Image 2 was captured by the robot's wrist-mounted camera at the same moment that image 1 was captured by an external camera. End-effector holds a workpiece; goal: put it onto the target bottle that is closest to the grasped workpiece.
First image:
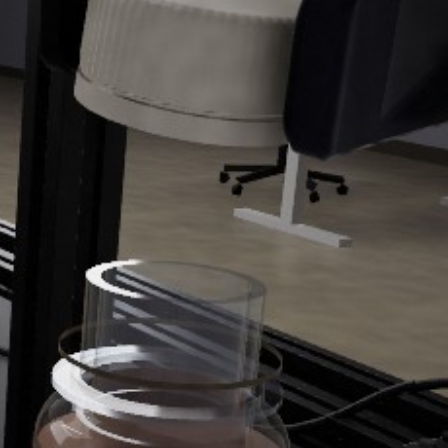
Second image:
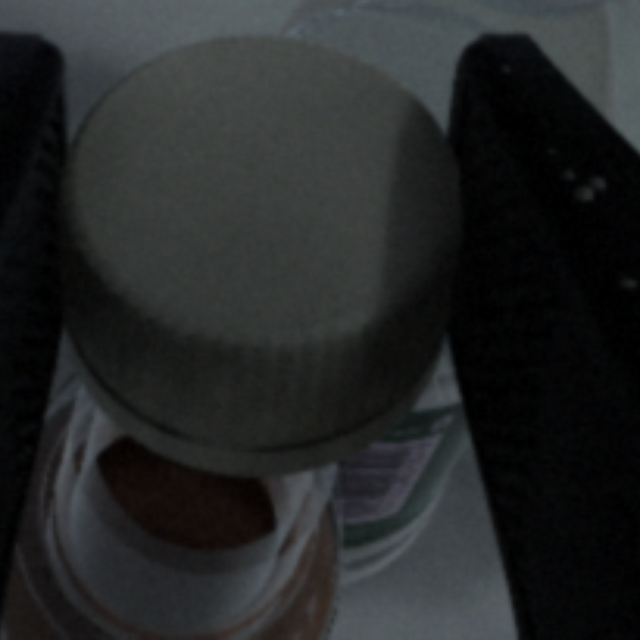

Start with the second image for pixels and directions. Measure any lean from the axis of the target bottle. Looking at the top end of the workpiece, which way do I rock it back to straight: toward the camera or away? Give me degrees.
Toward the camera, 2°

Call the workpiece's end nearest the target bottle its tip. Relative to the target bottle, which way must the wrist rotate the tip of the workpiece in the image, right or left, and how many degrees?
Left, 10 degrees

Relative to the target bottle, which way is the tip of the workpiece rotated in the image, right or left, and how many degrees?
Right, 10 degrees

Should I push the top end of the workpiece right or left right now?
Right
